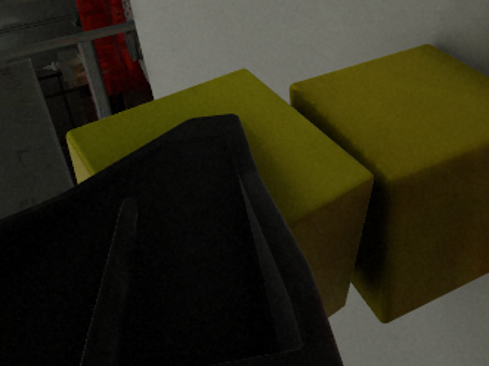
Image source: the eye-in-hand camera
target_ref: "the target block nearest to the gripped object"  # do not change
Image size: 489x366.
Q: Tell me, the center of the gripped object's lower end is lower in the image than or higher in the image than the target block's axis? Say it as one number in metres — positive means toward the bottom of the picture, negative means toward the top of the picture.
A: -0.0070
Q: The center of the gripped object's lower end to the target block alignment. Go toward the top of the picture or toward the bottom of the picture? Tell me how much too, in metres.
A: down, 0.0070 m
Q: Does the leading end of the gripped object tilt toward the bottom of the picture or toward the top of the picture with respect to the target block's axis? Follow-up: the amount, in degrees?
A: up, 6.8°
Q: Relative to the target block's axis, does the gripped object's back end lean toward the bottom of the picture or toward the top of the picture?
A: down
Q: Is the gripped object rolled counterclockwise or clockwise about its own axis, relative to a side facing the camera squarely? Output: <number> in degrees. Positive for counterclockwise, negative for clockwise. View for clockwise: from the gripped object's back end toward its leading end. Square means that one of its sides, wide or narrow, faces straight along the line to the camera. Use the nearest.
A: 35.1
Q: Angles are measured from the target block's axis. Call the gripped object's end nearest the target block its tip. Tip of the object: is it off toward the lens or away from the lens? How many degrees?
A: Away from the lens, 9.9°
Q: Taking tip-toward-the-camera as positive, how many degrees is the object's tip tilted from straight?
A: -9.9 degrees
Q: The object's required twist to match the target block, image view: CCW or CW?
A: CCW
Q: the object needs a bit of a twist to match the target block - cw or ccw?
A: ccw
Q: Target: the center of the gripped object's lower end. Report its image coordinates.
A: (295, 184)
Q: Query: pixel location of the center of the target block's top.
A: (331, 199)
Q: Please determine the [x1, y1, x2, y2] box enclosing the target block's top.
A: [286, 82, 390, 328]
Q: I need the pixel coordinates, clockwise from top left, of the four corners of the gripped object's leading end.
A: (245, 65), (378, 174), (347, 306), (242, 191)
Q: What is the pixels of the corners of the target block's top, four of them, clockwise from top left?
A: (286, 82), (390, 181), (382, 328), (295, 211)
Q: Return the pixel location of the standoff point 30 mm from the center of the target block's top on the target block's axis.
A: (228, 239)
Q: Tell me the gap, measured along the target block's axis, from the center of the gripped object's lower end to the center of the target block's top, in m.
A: 0.0083 m
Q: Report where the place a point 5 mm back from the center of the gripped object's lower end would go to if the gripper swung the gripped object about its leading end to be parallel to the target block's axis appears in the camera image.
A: (279, 190)
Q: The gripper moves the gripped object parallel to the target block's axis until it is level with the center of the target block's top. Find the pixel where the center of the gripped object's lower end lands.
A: (323, 174)
